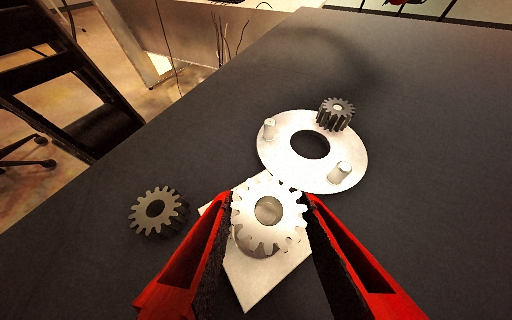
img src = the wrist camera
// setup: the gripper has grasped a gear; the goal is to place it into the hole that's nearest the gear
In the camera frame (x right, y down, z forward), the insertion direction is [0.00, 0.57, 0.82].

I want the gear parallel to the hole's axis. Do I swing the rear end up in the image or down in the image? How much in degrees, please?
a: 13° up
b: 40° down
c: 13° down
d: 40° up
a
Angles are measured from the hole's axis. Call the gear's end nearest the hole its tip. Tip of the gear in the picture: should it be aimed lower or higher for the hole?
lower
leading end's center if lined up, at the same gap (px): [260, 218]
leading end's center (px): [265, 213]
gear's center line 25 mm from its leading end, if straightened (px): [268, 200]
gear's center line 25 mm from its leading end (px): [268, 210]
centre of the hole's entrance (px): [259, 226]
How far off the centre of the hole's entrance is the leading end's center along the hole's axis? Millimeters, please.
Hard to tell when looking along the axis: roughly 23 to 38 mm. A look from the side would settle it.
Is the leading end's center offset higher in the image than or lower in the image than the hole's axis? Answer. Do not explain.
higher
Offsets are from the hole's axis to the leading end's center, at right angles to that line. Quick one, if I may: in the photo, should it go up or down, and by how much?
Down, 3.3 mm
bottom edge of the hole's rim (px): [259, 259]
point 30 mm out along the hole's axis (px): [260, 217]
